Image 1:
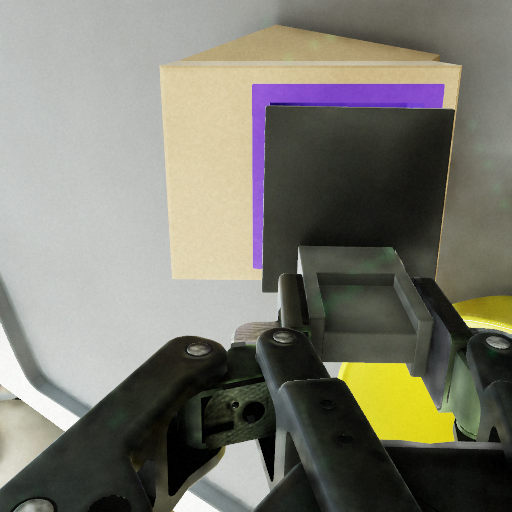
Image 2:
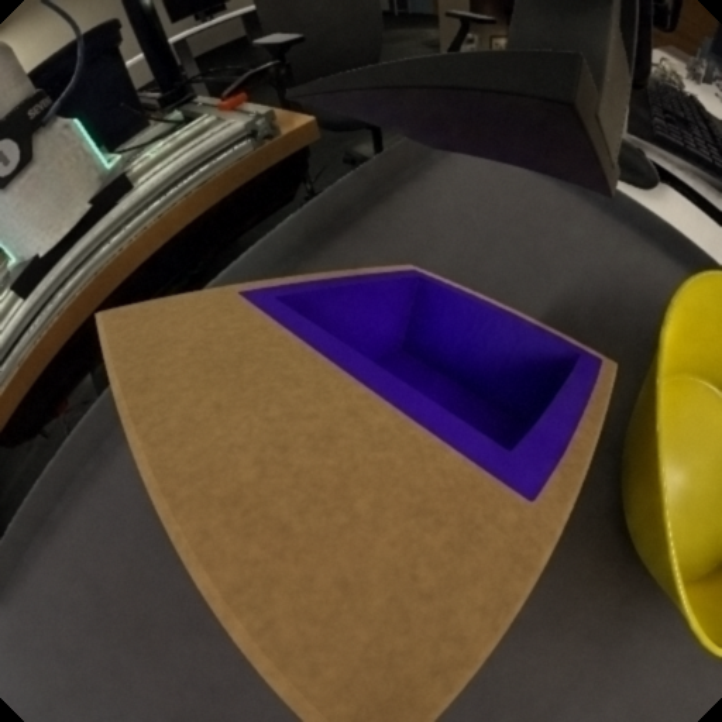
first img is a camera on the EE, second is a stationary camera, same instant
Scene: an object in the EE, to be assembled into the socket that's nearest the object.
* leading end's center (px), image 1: x=351, y=201
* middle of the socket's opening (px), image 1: x=342, y=182
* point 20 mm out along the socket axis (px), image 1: x=348, y=195
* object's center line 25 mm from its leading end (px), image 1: x=363, y=226
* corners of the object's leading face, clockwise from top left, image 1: x=265, y=105, x=452, y=108, x=427, y=285, x=261, y=282
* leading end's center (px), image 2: x=469, y=135
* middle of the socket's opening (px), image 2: x=447, y=326
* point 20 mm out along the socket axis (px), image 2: x=468, y=249
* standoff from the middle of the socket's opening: 46.5 mm
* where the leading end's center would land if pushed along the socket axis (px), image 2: x=425, y=319
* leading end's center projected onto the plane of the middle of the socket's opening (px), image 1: x=337, y=170

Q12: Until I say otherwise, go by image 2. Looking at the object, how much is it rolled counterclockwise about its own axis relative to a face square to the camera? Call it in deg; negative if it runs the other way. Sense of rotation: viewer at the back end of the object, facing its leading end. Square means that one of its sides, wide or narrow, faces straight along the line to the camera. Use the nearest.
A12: -32

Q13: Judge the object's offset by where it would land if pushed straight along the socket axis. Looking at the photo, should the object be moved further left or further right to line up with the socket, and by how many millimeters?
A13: Further right, 5.8 mm

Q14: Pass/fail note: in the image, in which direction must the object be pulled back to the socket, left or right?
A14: Right

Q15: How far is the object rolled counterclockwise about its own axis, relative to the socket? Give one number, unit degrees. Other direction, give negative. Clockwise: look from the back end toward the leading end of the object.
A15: -1

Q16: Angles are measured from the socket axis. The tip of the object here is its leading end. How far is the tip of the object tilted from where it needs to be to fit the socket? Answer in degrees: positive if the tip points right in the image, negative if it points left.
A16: -2°

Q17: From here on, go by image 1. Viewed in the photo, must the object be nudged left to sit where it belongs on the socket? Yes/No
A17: No
